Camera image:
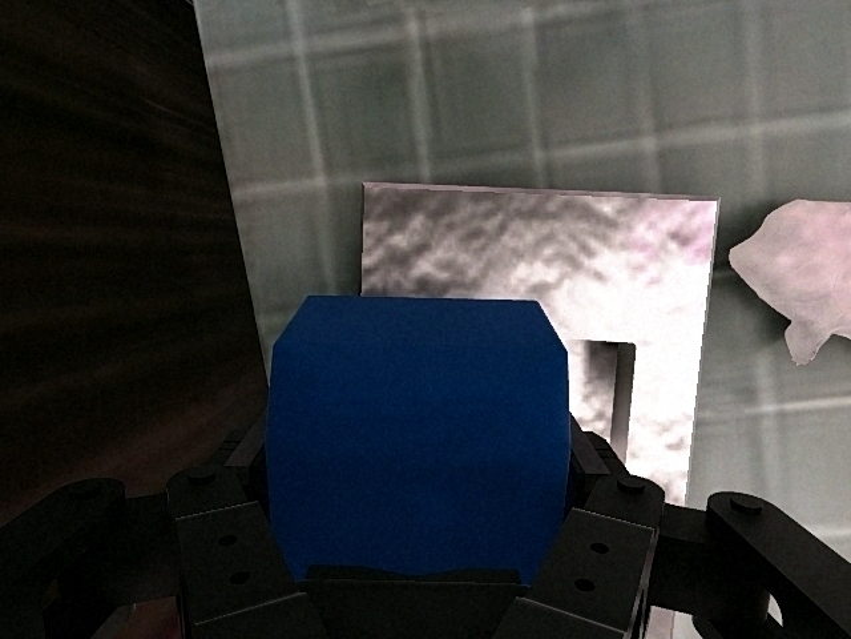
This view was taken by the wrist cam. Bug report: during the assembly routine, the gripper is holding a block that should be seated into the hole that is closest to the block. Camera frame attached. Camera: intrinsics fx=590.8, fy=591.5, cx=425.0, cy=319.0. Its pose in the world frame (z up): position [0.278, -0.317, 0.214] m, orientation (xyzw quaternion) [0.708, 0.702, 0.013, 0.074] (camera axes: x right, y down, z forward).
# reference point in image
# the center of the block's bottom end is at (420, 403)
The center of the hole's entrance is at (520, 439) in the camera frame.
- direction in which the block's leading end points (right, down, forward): [0.01, -0.32, 0.95]
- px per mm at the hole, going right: 3.2
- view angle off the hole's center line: 19°
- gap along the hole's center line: 17.4 mm
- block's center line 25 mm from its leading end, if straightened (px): (410, 430)
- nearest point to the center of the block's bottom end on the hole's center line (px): (524, 459)
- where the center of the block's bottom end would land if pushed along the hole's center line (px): (425, 389)

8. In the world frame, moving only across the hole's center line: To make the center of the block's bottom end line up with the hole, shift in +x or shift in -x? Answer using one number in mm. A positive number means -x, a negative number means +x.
-16.0

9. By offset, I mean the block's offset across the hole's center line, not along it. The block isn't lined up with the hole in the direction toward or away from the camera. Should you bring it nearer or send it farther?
Farther

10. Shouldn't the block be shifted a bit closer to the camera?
No

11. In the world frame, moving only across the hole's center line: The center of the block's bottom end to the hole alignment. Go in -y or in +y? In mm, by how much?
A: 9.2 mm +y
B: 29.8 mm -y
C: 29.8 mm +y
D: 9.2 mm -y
C

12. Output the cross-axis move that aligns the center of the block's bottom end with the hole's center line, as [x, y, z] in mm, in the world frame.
[16.0, 29.8, 0.0]

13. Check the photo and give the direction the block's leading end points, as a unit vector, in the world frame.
[-0.21, -0.07, -0.98]

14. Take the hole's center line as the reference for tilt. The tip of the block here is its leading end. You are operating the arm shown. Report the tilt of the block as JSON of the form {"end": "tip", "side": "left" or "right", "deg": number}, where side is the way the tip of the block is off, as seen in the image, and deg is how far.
{"end": "tip", "side": "left", "deg": 5}

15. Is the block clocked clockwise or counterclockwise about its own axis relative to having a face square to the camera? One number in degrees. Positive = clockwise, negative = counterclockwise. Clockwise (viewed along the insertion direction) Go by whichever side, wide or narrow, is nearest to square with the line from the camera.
-1

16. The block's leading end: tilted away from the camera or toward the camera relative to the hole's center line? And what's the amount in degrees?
12° toward

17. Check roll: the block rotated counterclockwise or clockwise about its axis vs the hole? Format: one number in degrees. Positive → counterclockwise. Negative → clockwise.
1
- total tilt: 13°
